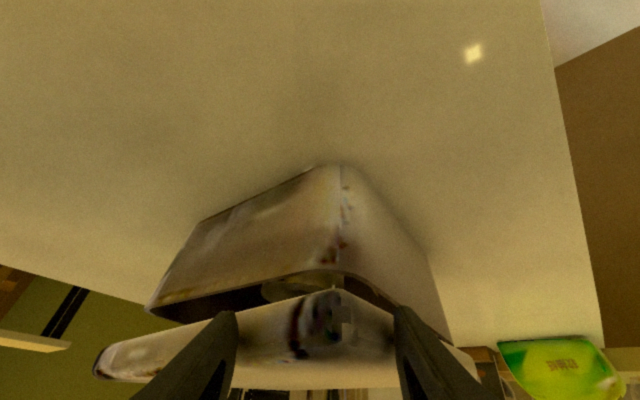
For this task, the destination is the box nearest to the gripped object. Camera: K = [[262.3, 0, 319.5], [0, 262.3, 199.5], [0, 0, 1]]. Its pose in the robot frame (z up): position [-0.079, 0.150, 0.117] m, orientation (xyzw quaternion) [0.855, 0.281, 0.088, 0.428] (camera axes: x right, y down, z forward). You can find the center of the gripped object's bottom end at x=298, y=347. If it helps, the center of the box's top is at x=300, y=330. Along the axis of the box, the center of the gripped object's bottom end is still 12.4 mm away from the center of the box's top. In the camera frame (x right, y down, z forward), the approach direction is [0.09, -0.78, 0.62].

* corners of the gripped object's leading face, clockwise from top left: x=107, y=343, x=338, y=282, x=468, y=351, x=286, y=367
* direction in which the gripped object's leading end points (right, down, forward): [0.00, -0.79, 0.62]
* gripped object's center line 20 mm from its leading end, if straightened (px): x=294, y=381
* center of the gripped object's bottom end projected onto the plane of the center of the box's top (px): x=300, y=329
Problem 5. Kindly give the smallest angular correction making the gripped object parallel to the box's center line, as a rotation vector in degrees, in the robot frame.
[2, -4, 0]
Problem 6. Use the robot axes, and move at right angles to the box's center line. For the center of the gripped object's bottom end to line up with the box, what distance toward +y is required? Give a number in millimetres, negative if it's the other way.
-3.1
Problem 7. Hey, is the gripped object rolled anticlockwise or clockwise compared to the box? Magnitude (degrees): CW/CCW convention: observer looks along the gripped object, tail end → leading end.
0 degrees
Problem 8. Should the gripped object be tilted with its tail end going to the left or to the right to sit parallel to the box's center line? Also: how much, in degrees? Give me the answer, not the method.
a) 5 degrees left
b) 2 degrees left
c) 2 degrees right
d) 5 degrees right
a
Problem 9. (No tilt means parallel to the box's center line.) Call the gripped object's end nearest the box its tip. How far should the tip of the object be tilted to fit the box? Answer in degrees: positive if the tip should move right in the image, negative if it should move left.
+5°
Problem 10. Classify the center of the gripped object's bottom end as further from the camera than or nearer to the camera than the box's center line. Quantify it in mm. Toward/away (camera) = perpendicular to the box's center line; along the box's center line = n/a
Can't tell exactly from this view: probably between 6.0 mm nearer and 8.0 mm further. I'd look again from closer, or from another side.
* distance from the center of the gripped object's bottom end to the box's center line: 3.6 mm
